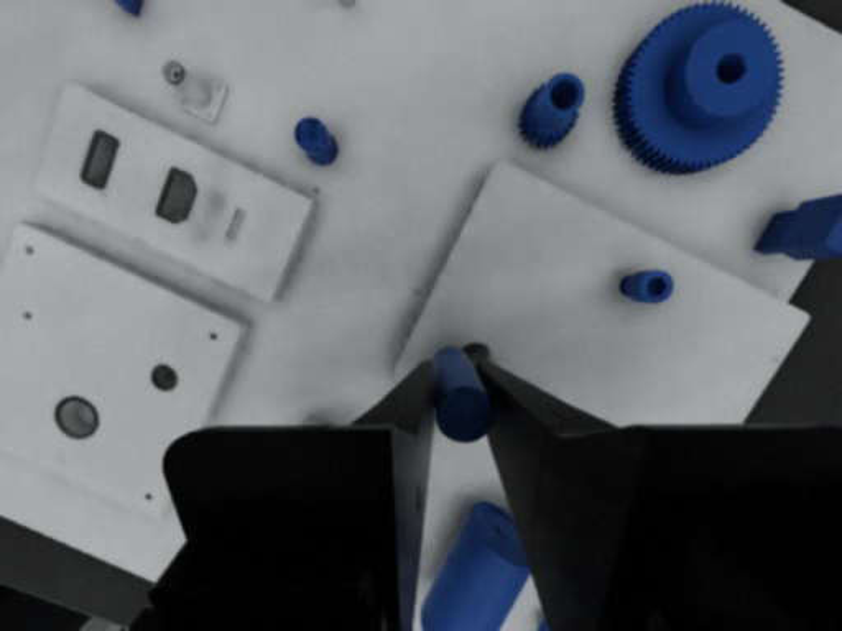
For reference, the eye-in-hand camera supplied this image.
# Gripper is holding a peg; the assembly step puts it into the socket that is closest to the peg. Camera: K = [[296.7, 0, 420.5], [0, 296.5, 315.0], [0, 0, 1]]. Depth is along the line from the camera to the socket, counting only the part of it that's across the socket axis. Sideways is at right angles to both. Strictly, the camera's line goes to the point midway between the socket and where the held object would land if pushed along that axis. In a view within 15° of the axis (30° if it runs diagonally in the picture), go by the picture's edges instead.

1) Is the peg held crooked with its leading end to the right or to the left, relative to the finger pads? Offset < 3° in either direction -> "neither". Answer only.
neither

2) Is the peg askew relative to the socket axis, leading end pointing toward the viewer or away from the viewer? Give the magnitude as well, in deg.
1° toward

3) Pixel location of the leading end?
[450, 363]

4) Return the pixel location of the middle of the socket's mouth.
[475, 361]

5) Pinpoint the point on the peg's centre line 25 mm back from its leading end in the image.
[456, 383]

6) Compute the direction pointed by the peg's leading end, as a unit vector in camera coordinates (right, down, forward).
[0.00, -0.12, 0.99]

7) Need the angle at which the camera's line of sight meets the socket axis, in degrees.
18

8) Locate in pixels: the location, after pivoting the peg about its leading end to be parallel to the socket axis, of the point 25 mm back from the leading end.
[455, 383]

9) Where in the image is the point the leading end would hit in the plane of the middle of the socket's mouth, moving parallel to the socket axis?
[449, 362]

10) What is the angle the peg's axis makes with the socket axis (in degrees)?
1

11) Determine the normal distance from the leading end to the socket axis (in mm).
11.5
